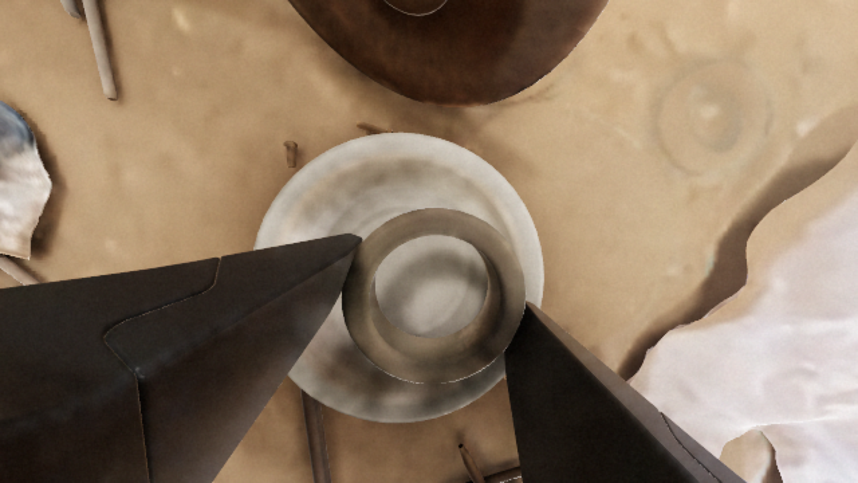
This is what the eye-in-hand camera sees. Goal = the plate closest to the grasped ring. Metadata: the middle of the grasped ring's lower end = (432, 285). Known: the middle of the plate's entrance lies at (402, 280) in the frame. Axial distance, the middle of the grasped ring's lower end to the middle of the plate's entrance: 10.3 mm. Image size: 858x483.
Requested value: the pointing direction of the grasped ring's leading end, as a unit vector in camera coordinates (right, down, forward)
[-0.06, -0.16, 0.98]

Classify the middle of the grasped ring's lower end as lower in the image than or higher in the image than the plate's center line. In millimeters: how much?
higher, 0.5 mm

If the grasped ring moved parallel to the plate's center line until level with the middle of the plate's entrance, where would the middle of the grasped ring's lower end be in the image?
(429, 279)

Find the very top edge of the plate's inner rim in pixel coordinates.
(402, 141)

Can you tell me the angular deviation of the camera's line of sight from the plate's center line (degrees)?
11°

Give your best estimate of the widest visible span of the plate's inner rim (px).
276 px

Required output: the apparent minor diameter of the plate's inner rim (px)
270 px

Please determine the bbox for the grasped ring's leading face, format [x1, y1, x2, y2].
[353, 206, 507, 355]

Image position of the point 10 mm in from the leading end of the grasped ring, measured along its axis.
(434, 297)

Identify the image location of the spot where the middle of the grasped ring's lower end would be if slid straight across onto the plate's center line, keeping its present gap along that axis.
(401, 286)

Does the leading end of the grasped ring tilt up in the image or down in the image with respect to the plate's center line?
up
